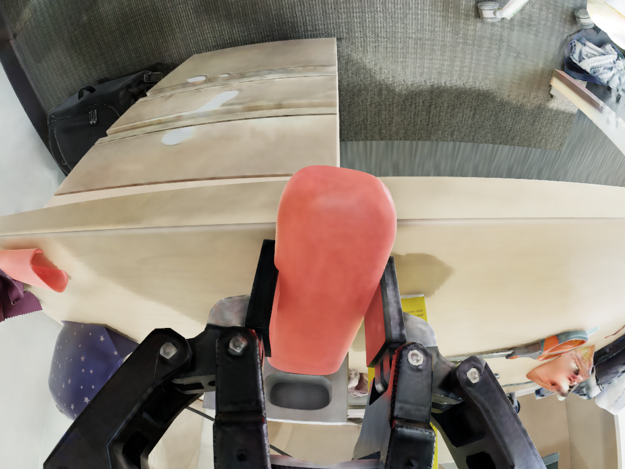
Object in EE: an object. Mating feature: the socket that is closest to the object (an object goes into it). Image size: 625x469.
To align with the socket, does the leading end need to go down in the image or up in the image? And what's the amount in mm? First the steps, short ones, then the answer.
Leading end at (304, 357), socket at (297, 391)
Gap along the axis ≈ 18.8 mm
Pushed straight in, it lands at (305, 364)
Its miss has a component of 27.3 px up in the image
Scale that way ≈ 1.53 px/mm
Offset = 27.3 / 1.53 = 17.8 mm
Final answer: down, 17.8 mm
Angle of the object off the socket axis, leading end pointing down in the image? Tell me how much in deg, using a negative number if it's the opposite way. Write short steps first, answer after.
Leading end at (304, 357)
50 mm back along its center line: (315, 311)
If it were straight, that would be at (301, 326)
The difference has a component of 15.1 px up in the image
At about 2.16 px/mm, that's 15.1 / 2.16 = 7.0 mm
Its back end leans asin(7.0 / 50) = 8° that way, so its leading end points down in the image
Final answer: 8
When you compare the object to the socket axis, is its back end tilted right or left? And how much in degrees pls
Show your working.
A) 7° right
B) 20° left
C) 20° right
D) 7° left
Leading end at (304, 357)
50 mm back along its center line: (315, 311)
If it were straight, that would be at (301, 326)
The difference has a component of 14.4 px right
At about 2.38 px/mm, that's 14.4 / 2.38 = 6.1 mm
Its back end leans asin(6.1 / 50) = 7° that way, so its leading end points left
Final answer: A
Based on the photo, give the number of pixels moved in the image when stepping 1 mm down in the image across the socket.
1.6
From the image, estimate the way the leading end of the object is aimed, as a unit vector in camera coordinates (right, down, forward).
[-0.12, 0.73, 0.67]
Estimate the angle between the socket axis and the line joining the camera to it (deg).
9°
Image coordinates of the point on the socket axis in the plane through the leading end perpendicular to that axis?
(295, 387)
